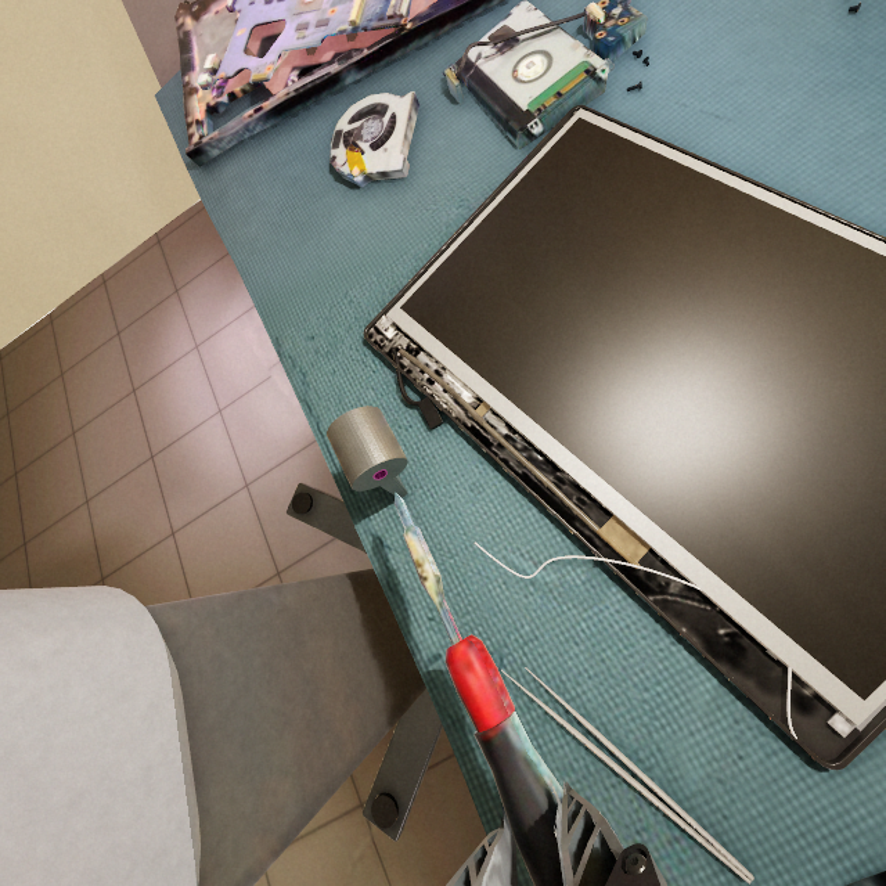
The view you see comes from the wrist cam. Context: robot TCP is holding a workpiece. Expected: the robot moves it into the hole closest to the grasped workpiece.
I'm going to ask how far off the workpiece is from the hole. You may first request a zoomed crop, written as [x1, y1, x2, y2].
[330, 440, 470, 580]
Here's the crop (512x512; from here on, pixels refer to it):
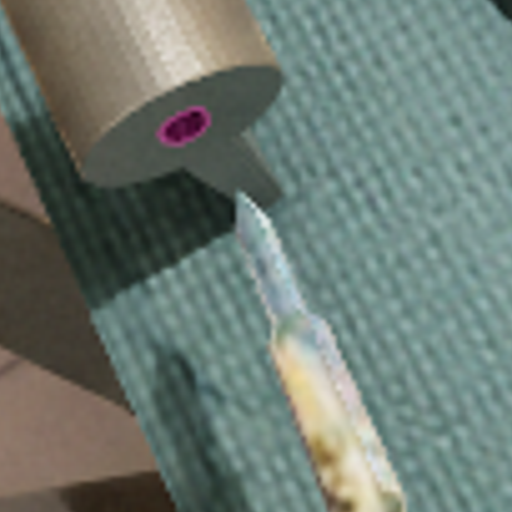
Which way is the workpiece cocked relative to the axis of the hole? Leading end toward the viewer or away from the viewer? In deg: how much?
Away, 5°
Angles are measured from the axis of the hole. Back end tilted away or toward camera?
toward
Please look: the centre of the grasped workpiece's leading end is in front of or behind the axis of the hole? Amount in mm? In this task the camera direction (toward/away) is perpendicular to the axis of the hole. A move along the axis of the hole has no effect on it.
Behind, 3.8 mm
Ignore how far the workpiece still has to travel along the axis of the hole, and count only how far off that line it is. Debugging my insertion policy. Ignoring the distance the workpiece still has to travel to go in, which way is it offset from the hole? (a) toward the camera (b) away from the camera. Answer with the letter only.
b
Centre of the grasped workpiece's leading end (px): (237, 194)
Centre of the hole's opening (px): (185, 127)
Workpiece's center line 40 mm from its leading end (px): (371, 462)
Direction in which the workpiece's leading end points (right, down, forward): [-0.47, -0.78, 0.42]
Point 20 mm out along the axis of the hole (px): (250, 255)
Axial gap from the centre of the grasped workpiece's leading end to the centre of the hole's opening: 10.7 mm
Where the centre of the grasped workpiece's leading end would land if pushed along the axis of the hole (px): (204, 128)
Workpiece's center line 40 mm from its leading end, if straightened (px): (375, 464)
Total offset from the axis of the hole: 4.4 mm
